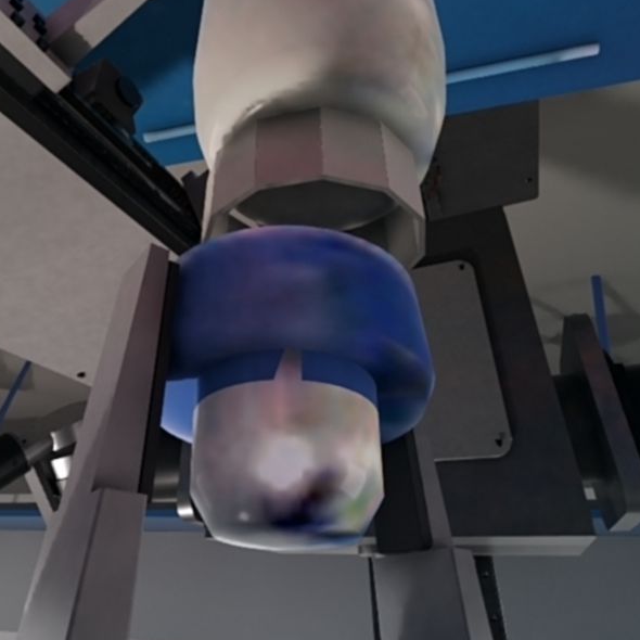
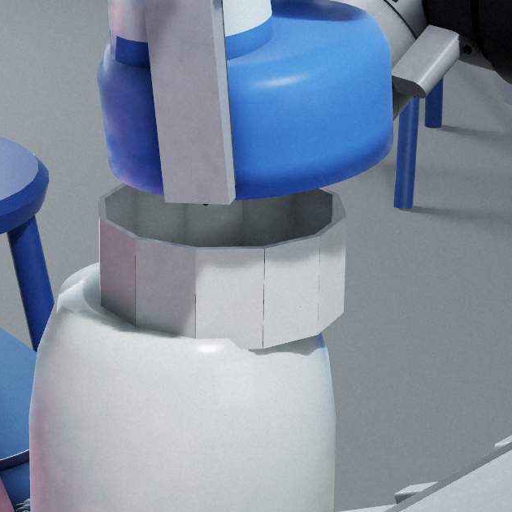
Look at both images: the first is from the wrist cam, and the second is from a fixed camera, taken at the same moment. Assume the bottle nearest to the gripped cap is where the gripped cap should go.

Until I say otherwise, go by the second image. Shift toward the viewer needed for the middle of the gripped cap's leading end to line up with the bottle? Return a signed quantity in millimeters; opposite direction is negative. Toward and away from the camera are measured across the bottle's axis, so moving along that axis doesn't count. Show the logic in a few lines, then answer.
The second image: leading end at [250, 148], bottle at [220, 206]
The first image: leading end at [283, 313], bottle at [311, 252]
Let g be the gap along the axis, d the offset away from the second image's camera, and s the offset to the right in the second image
s ≈ 6.2 mm
In the second image it looks 12.1 mm out along the axis: 0.94 g + 0.33 d = 12.1
In the first image it looks -7.1 mm across the axis (right is positive): 0.9 d - 0.43 s = -7.1
Solving: g = 14.6 mm, d = -4.9 mm
Final answer: -4.9

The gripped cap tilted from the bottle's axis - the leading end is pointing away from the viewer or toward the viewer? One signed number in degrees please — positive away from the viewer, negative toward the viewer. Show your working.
If it were straight, the gripped cap would be seen about 72° from end-on
It's seen about 71° from end-on
Its back end leans 72 - 71 = 1° toward the viewer, so its leading end points away from the viewer
Final answer: 1

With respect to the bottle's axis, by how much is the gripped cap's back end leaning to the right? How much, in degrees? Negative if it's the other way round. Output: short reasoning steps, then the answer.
Leading end at [250, 148]
30 mm back along its center line: [238, 11]
If it were straight, that would be at [252, 10]
The difference has a component of 13.7 px to the left
At about 4.87 px/mm, that's 13.7 / 4.87 = 2.8 mm
Its back end leans asin(2.8 / 30) = 5° that way, so its leading end points to the right
Final answer: -5
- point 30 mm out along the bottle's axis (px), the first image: [315, 368]
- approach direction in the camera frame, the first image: [0.03, -0.86, 0.52]
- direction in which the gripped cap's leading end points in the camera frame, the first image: [0.03, -0.80, 0.60]
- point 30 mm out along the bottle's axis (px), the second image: [221, 71]
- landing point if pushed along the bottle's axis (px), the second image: [249, 214]
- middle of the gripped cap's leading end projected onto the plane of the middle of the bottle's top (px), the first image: [283, 261]

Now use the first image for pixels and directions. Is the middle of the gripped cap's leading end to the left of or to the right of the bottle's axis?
left

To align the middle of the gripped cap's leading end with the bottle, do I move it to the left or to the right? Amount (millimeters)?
6.9 mm right
